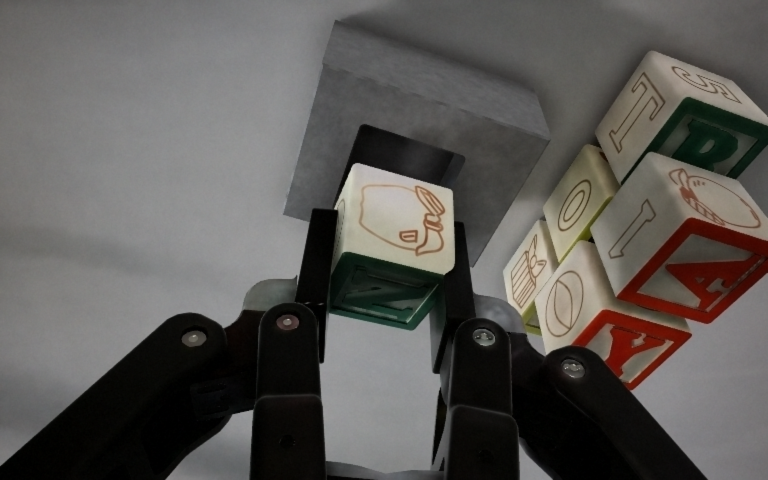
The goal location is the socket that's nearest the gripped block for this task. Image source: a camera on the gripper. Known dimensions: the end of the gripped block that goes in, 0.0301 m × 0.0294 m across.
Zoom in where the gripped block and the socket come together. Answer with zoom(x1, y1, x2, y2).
zoom(190, 30, 500, 340)
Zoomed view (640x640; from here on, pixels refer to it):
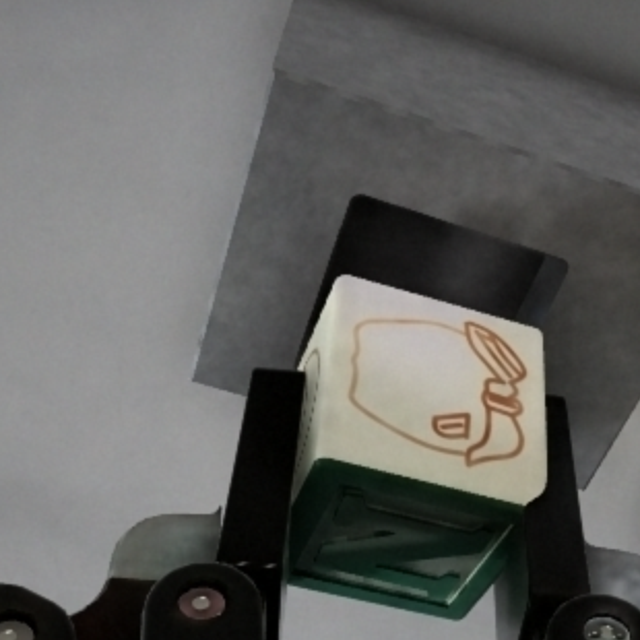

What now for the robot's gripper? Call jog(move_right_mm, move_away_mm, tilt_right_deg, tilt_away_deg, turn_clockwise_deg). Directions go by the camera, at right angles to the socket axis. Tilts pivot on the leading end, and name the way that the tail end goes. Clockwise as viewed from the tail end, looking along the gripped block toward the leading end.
jog(2.2, -4.7, 0, -12, -1)

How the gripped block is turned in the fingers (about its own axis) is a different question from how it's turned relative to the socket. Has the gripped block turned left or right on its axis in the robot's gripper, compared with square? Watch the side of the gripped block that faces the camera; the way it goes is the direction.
Right

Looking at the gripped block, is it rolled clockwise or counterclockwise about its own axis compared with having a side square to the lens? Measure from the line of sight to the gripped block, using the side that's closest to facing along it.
Clockwise

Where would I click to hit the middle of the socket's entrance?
(425, 319)

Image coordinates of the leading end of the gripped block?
(407, 366)

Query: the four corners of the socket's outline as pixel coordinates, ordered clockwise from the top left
(352, 191), (573, 261), (488, 429), (290, 372)

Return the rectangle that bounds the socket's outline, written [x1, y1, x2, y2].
[290, 191, 573, 429]

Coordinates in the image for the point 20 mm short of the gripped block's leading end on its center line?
(400, 482)

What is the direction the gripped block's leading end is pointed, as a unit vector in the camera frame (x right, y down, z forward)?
[0.05, -0.80, 0.60]

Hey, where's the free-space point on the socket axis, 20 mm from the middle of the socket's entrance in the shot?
(421, 408)

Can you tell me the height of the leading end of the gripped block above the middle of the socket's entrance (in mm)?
5.1

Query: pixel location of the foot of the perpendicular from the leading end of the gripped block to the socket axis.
(424, 340)

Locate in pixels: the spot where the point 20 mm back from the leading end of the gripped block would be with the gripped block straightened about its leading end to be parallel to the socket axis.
(401, 460)

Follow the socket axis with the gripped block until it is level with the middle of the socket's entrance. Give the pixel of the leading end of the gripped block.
(409, 345)

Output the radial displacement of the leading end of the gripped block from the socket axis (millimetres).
5.2
